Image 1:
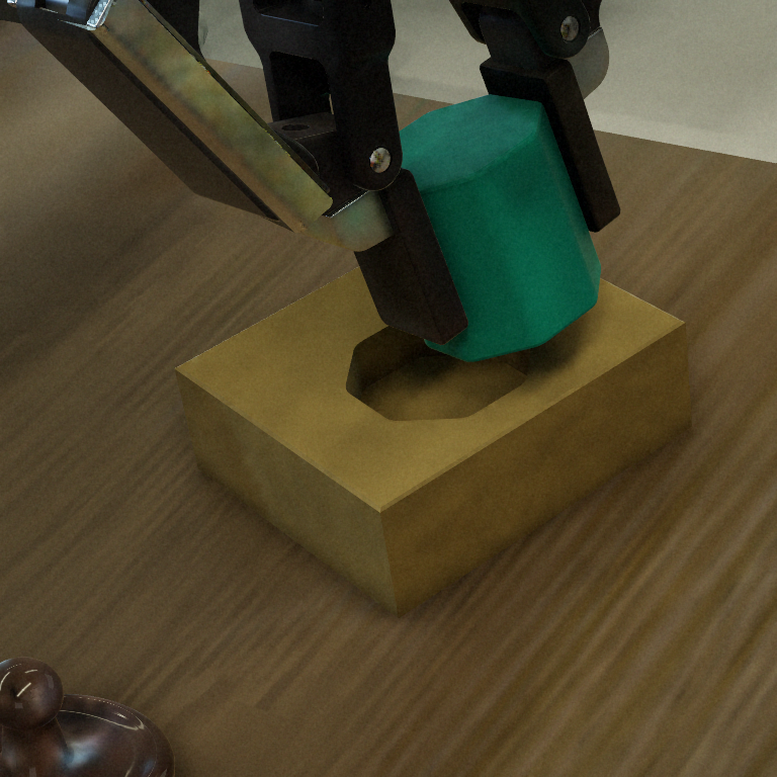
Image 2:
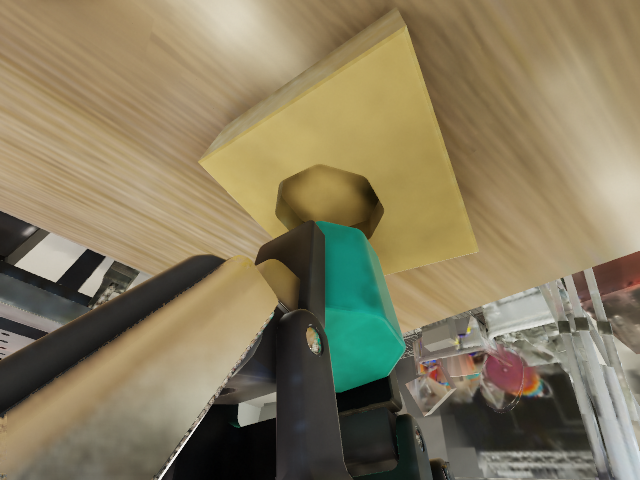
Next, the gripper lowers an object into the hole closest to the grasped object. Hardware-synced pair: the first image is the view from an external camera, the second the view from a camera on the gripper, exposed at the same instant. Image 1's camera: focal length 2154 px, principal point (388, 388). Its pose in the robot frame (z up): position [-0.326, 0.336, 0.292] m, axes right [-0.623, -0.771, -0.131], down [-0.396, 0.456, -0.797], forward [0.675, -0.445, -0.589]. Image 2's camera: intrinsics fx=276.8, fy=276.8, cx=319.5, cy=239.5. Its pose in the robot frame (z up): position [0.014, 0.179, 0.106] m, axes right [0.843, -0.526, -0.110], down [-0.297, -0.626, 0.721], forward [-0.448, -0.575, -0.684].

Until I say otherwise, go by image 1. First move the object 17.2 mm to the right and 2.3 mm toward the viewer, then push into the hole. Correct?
Not yet. That move goes the wrong way. Swing the object's back end 12.2° to the right and 6.0° toward the viewer, pivoting on its leading end. Move the object 17.2 mm to the left and 2.3 mm toward the viewer. Then push it straight in.
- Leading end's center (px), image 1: (514, 307)
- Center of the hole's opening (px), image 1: (438, 363)
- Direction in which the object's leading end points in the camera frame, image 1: [0.34, 0.81, 0.48]
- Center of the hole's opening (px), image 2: (328, 212)
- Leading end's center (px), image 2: (327, 263)
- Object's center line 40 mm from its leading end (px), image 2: (331, 358)
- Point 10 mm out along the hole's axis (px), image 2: (325, 231)
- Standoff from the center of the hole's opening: 10.0 mm
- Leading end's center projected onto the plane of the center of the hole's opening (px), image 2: (329, 244)
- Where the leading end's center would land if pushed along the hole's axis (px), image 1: (519, 346)
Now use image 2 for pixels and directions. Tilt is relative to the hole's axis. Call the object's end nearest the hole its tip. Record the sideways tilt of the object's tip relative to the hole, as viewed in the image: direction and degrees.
Left, 6.0°
